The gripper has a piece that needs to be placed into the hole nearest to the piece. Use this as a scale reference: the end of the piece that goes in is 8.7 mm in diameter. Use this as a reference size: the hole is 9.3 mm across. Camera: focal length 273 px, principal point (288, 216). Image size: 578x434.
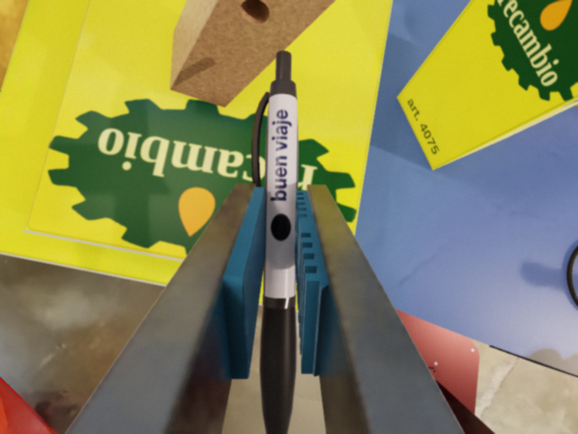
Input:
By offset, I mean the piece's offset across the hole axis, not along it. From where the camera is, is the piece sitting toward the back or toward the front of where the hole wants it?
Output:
back
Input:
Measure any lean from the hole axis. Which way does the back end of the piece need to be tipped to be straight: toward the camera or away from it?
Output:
The back end needs to be tipped toward the camera.
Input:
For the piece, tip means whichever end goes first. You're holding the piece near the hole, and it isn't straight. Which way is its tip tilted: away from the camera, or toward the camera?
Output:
toward
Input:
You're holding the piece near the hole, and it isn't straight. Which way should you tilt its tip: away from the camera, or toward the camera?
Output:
away
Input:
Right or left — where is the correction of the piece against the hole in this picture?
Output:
Left
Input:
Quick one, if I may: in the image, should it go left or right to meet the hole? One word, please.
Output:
left
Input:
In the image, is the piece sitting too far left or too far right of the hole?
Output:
Right
